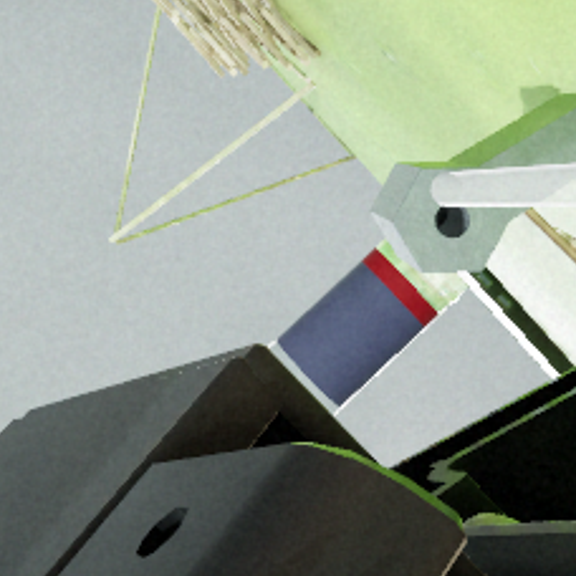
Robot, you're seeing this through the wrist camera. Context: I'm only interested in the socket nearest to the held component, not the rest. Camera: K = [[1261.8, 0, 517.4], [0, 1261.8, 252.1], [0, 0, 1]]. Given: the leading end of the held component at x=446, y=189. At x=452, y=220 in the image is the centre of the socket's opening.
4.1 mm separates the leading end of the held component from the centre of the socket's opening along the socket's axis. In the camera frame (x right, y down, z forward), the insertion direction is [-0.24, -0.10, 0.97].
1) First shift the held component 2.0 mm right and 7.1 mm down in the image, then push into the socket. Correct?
No. Tilt the held component's back end 10 deg left and 3 deg down in the image, pivoting on its leading end. Then make that move, and slide it straight in.
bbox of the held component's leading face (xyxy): [430, 172, 462, 206]
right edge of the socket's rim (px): x=470, y=219
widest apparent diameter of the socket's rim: 36 px
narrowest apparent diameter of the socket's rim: 35 px
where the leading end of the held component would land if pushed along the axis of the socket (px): x=443, y=188
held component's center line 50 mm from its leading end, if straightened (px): x=499, y=203
